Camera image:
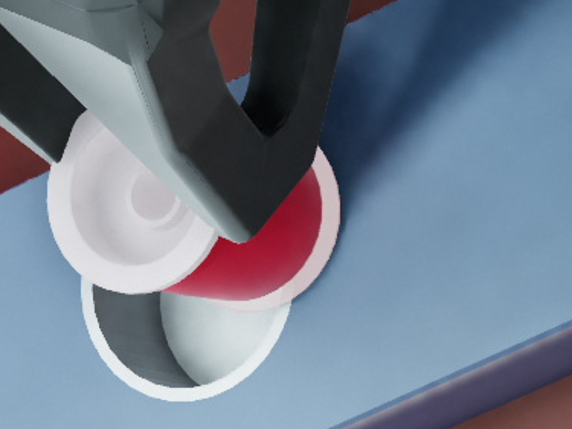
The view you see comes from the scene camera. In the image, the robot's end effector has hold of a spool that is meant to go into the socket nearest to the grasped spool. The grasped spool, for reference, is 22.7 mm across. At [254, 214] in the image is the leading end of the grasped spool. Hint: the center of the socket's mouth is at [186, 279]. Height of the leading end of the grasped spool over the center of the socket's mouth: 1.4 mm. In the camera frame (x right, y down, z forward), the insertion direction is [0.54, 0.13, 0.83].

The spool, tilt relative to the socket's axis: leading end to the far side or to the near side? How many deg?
Far side, 0.5°
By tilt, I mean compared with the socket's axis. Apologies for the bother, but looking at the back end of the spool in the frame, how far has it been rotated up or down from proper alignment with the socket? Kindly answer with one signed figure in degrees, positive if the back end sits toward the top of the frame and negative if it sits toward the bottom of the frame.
-1.7°
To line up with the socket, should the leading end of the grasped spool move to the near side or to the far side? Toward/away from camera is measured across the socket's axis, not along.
Far side
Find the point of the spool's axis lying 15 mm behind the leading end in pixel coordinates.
[190, 202]
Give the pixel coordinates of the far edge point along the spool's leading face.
[171, 194]
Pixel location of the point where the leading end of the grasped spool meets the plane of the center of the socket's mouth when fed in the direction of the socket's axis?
[260, 216]
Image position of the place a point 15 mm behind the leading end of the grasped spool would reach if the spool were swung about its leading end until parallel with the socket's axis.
[190, 197]
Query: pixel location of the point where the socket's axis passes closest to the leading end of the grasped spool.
[180, 277]
